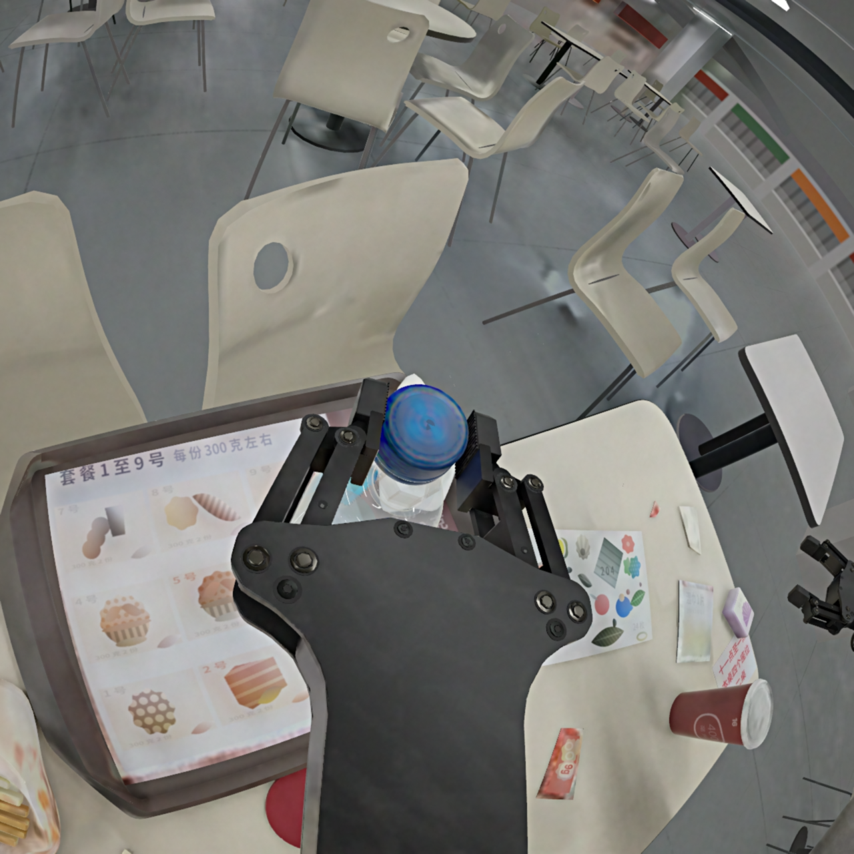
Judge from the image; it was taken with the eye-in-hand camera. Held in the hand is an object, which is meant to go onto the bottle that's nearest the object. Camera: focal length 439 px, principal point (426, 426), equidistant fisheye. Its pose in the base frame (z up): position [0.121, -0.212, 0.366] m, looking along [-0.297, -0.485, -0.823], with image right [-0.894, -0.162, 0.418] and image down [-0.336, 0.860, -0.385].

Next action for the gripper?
Swing the object's rear end 4° to the right, pivoting on its leading end. Shift the object 13 mm to the right. Then guide it straight on.

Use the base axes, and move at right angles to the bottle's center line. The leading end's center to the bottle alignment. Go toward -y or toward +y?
-y

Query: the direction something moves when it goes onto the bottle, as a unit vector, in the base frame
[0.00, 0.00, -1.00]

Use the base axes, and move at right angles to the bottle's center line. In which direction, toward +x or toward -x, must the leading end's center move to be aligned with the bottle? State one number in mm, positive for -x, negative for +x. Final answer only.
13

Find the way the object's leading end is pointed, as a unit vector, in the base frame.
[-0.07, 0.01, -1.00]

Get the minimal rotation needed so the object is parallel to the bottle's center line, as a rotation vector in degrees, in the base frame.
[-1, -4, 0]
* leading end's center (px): (410, 443)
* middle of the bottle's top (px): (415, 470)
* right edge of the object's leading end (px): (451, 449)
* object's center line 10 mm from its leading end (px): (420, 432)
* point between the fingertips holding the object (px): (424, 409)
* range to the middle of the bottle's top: 18.2 cm
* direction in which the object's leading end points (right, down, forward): [-0.36, 0.42, 0.84]
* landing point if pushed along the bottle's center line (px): (386, 465)
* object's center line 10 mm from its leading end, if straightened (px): (422, 433)
